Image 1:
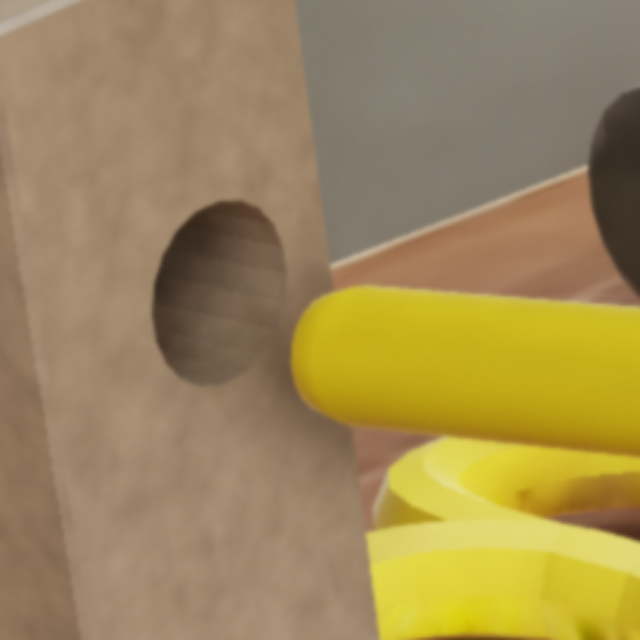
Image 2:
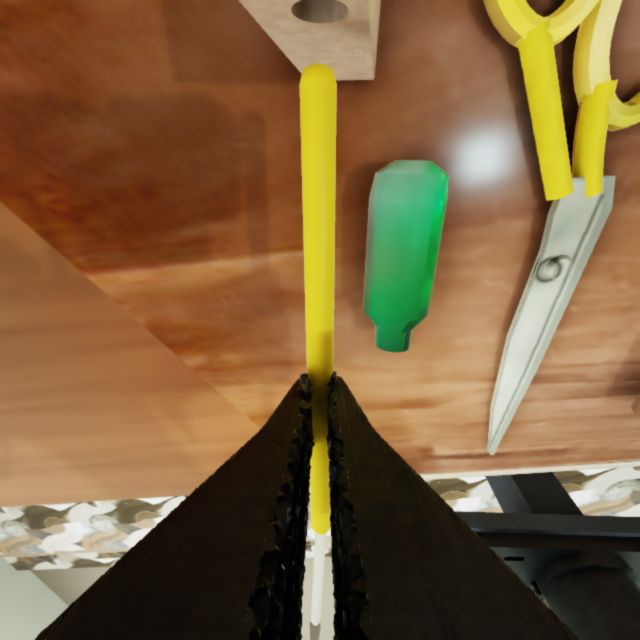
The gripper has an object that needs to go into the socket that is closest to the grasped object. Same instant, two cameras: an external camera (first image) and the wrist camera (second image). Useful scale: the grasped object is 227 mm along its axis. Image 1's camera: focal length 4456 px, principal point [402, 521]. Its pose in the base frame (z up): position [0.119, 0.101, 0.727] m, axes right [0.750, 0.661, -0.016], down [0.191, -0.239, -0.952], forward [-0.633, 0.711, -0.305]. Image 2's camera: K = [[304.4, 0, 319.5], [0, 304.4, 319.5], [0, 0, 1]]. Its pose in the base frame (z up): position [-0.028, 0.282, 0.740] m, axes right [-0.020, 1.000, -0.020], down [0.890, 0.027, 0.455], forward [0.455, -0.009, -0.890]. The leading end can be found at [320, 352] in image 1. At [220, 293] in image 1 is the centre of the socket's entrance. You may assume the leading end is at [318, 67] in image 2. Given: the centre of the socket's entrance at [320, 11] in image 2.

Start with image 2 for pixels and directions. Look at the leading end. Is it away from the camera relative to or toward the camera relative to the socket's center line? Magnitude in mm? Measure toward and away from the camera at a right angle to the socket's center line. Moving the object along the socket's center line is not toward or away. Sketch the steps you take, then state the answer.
Image 2: leading end at [318, 67], socket at [320, 11]
Image 1: leading end at [320, 352], socket at [220, 293]
Let g be the gap along the axis, d the offset away from image 2's camera, and s the offset to the right in image 2
s ≈ -0.3 mm
In image 2 it looks 8.3 mm out along the axis: 0.95 g + 0.31 d = 8.3
In image 1 it looks 2.1 mm across the axis (down is positive): 0.95 d - 0.32 s = 2.1
Solving: g = 8.0 mm, d = 2.1 mm
=> away, 2.1 mm
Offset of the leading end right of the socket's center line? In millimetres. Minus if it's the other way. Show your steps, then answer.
Leading end at [318, 67], socket at [320, 11]
Gap along the axis ≈ 8.0 mm
Pushed straight in, it lands at [318, 16]
Its miss has a component of 1.3 px left
Scale that way ≈ 5.09 px/mm
Offset = 1.3 / 5.09 = 0.3 mm
=> -0.3
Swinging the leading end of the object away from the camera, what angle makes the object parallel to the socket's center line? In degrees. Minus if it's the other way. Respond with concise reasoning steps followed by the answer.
Leading end at [318, 67]
50 mm back along its center line: [317, 294]
If it were straight, that would be at [315, 288]
The difference has a component of 6.2 px toward the camera
At about 1.33 px/mm, that's 6.2 / 1.33 = 4.7 mm
Its back end leans asin(4.7 / 50) = 5° that way, so its leading end points away from the camera
=> -5
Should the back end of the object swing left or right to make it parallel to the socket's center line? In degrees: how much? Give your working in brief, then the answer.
Leading end at [318, 67]
50 mm back along its center line: [317, 294]
If it were straight, that would be at [315, 288]
The difference has a component of 2.4 px right
At about 3.58 px/mm, that's 2.4 / 3.58 = 0.7 mm
Its back end leans asin(0.7 / 50) = 1° that way, so its leading end points left
=> left, 1°
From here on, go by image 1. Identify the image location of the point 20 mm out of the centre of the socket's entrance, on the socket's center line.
[484, 351]
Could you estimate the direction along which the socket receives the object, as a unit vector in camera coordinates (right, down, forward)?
[-0.75, -0.19, 0.63]
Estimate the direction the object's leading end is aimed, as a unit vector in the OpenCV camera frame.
[-0.76, -0.10, 0.65]
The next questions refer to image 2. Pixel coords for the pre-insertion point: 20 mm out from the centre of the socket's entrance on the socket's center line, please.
[318, 132]
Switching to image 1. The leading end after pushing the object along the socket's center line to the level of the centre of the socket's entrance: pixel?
[217, 329]
